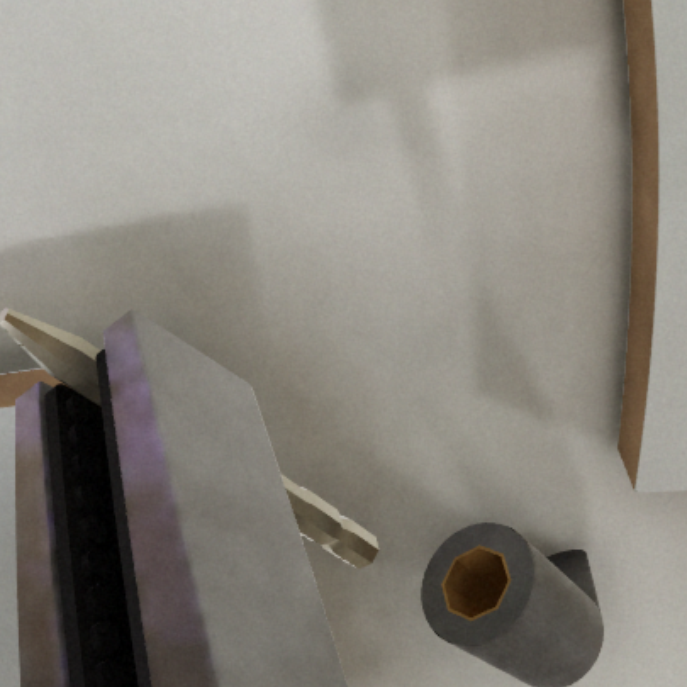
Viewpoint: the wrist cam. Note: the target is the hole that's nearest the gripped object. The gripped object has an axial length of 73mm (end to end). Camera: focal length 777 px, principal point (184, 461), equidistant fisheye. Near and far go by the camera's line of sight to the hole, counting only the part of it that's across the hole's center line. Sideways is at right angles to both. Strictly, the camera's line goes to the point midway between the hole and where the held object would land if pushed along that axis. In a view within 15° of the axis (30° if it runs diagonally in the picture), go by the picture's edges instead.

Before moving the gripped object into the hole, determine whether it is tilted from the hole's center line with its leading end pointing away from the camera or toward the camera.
away

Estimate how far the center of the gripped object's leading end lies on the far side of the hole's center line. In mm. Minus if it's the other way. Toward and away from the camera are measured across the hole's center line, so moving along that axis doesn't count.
13

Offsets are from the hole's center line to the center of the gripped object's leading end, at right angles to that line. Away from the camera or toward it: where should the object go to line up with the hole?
Toward it

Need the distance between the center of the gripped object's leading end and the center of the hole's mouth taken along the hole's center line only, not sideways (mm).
14 mm

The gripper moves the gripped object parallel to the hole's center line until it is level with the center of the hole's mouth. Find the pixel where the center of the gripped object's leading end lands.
(406, 577)

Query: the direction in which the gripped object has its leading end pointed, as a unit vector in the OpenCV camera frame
[0.67, 0.41, 0.62]

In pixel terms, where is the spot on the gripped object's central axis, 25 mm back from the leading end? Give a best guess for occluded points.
(273, 492)

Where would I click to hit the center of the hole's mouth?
(475, 582)

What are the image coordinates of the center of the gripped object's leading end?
(362, 550)

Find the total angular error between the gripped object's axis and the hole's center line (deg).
4°
